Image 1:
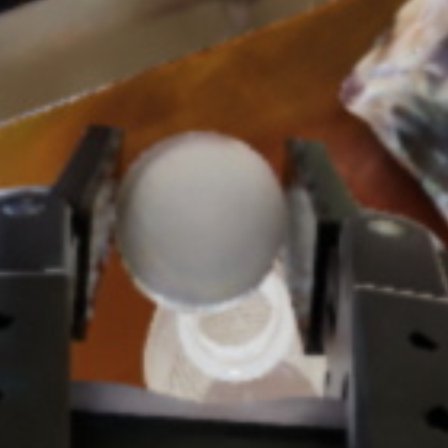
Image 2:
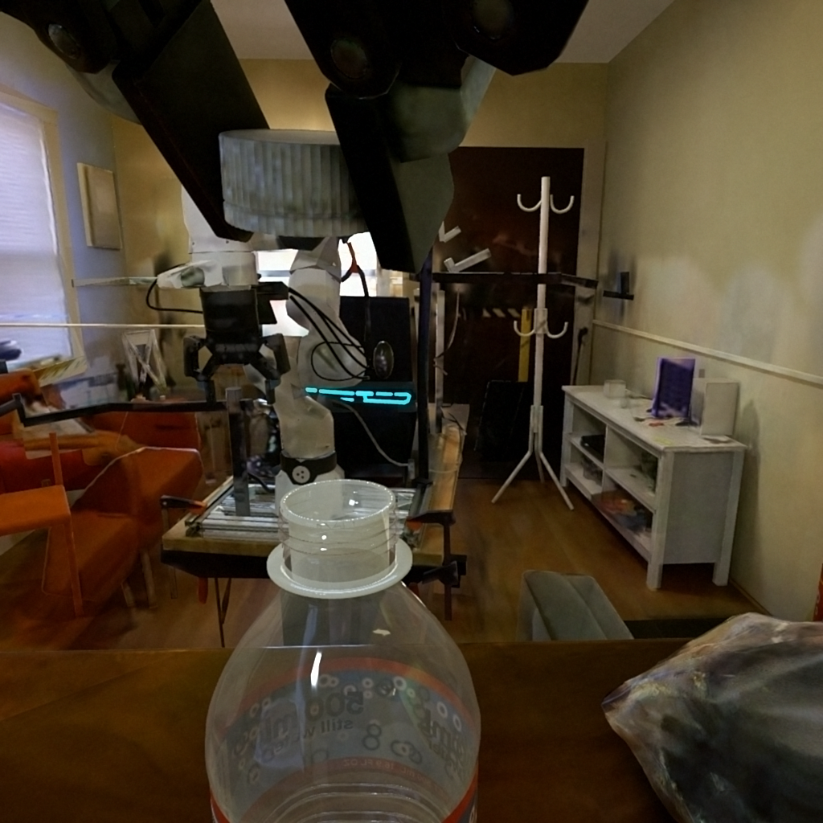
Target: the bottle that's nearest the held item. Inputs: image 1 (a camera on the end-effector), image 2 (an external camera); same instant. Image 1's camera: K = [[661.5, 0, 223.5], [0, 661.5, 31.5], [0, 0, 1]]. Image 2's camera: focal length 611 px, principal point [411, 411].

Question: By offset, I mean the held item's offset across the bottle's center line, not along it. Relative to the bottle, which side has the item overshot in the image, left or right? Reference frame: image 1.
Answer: Left
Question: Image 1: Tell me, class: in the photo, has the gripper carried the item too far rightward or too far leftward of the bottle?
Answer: It has carried it too far leftward.
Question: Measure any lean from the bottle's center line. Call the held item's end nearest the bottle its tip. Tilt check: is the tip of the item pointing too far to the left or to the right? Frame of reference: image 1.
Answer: left
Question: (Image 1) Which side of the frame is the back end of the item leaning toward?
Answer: Right
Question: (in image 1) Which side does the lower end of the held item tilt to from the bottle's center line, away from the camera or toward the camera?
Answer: Away
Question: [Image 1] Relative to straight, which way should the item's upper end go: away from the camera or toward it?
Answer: Its upper end should go away from the camera.
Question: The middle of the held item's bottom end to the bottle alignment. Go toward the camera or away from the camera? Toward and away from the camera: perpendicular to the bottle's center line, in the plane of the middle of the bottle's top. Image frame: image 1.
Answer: Away
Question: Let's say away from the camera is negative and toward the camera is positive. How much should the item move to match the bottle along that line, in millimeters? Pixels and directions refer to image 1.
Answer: -4.6 mm
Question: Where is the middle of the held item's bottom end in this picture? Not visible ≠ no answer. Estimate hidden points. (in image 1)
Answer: [199, 229]
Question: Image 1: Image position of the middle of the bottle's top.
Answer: [231, 301]
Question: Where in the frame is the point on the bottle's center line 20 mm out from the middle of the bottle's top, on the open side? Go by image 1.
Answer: [225, 273]
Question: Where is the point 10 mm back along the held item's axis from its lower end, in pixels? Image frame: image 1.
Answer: [200, 218]
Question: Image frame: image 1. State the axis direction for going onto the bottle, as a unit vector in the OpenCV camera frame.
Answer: [0.08, 0.64, 0.76]
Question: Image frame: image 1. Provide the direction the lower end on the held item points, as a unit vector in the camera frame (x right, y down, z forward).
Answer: [-0.05, 0.45, 0.89]
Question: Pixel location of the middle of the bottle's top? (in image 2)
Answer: [338, 498]
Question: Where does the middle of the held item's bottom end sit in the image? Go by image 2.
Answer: [308, 219]
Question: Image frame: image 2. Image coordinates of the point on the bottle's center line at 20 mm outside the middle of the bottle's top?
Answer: [335, 409]
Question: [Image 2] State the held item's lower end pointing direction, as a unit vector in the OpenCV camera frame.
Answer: [-0.05, 0.88, 0.48]
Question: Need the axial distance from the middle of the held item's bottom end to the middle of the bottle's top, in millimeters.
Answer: 57.8
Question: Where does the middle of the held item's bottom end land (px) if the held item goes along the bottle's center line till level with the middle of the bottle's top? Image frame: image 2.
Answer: [318, 506]
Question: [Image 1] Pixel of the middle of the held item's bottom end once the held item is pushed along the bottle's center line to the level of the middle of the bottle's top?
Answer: [224, 322]
